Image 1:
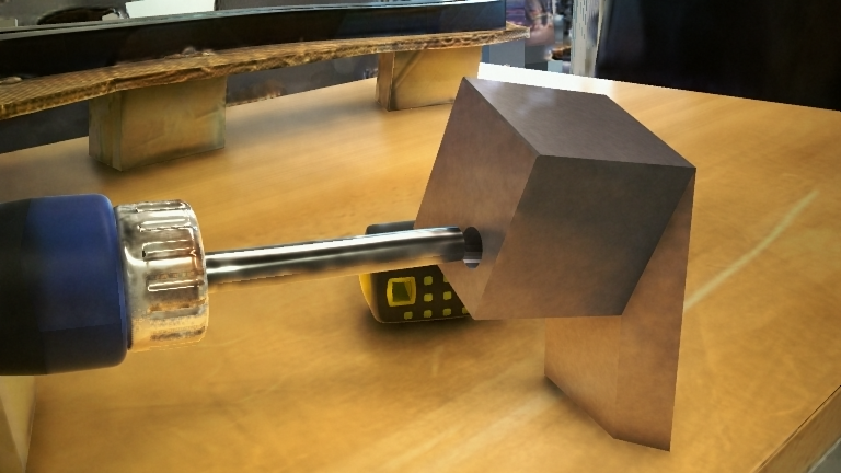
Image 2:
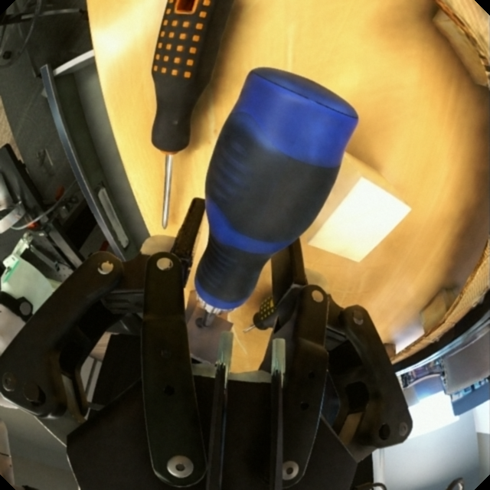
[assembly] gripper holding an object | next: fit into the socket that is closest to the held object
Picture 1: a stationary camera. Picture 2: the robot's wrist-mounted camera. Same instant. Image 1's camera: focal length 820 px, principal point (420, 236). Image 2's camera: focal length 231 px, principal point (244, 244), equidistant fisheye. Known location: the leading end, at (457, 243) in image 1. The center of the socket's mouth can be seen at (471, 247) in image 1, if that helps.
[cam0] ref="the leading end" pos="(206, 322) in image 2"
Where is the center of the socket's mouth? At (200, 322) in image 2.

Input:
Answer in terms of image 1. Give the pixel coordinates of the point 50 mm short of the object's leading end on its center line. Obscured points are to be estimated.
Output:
(230, 266)

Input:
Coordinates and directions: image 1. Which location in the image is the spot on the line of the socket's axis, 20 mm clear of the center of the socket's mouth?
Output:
(388, 246)

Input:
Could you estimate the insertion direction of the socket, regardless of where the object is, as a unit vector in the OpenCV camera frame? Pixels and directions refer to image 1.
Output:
[0.89, 0.02, 0.46]

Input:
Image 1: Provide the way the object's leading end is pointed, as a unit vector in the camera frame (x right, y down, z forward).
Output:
[0.91, -0.09, 0.40]

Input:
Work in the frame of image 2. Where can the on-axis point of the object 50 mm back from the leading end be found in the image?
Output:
(216, 299)

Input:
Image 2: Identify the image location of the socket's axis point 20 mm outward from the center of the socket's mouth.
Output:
(202, 317)

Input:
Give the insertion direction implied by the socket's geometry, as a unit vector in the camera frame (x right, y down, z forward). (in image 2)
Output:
[-0.24, 0.50, 0.83]

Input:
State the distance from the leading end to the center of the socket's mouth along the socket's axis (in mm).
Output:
1 mm

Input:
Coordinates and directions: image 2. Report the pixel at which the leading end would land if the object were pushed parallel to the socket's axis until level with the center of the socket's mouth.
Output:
(206, 323)

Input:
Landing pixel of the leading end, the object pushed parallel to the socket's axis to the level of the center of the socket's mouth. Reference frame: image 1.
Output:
(460, 243)

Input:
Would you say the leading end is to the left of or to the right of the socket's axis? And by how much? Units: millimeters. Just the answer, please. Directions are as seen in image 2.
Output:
Right, 5 mm

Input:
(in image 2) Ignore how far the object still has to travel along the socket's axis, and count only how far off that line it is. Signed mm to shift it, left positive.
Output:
5 mm

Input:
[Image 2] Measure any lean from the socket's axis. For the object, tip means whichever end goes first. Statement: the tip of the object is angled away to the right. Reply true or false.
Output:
false

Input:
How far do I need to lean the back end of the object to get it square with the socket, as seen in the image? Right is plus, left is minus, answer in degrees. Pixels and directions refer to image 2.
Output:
-2.6°

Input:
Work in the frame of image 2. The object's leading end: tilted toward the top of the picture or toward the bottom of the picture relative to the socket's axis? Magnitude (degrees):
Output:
Down, 7.0°

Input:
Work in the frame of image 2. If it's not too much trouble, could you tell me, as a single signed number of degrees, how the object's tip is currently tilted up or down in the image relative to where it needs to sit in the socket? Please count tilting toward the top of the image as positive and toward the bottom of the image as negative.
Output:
-7.0°
